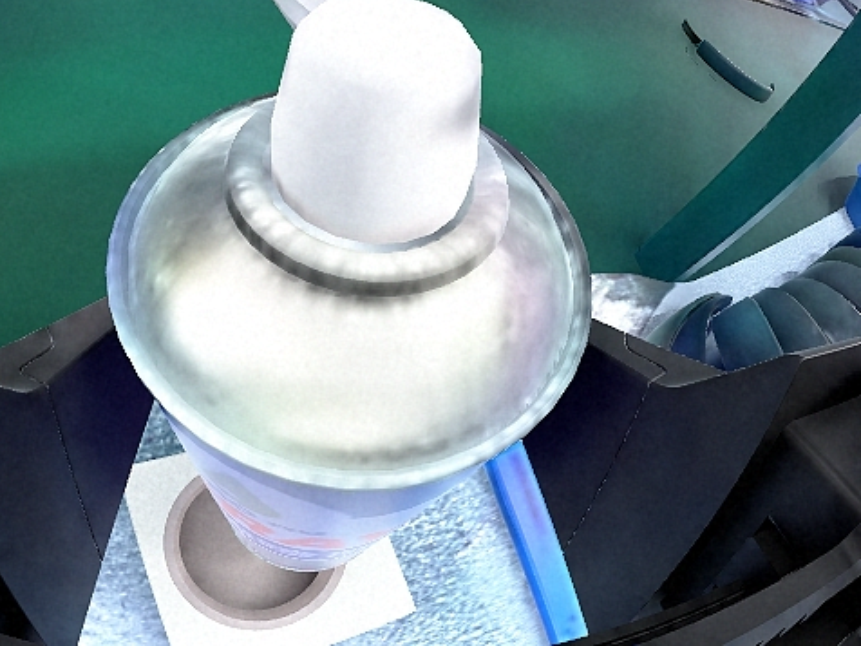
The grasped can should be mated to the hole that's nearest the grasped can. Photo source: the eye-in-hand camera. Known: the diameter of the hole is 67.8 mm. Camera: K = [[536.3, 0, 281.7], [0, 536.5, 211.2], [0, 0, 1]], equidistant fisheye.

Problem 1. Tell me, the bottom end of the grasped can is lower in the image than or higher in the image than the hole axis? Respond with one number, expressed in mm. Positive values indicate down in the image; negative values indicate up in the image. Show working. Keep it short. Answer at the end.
Leading end at (307, 490), hole at (256, 544)
Gap along the axis ≈ 12.9 mm
Pushed straight in, it lands at (303, 492)
Its miss has a component of 52.3 px up in the image
Scale that way ≈ 2.3 px/mm
Offset = 52.3 / 2.3 = 22.7 mm
So: -22.7
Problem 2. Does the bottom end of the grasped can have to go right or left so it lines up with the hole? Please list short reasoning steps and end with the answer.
Leading end at (307, 490), hole at (256, 544)
Gap along the axis ≈ 12.9 mm
Pushed straight in, it lands at (303, 492)
Its miss has a component of 46.2 px right
Scale that way ≈ 2.42 px/mm
Offset = 46.2 / 2.42 = 19.1 mm
So: Left
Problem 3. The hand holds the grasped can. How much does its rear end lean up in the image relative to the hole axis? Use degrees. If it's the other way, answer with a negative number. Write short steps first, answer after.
Leading end at (307, 490)
50 mm back along its center line: (314, 458)
If it were straight, that would be at (331, 480)
The difference has a component of 22.5 px up in the image
At about 3.1 px/mm, that's 22.5 / 3.1 = 7.3 mm
Its rear end leans asin(7.3 / 50) = 8° that way, so its leading end points down in the image
So: +8
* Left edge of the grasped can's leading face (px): (222, 490)
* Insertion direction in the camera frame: [-0.10, 0.54, 0.83]
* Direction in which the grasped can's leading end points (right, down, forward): [0.00, 0.66, 0.75]
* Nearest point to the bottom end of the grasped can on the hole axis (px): (258, 545)
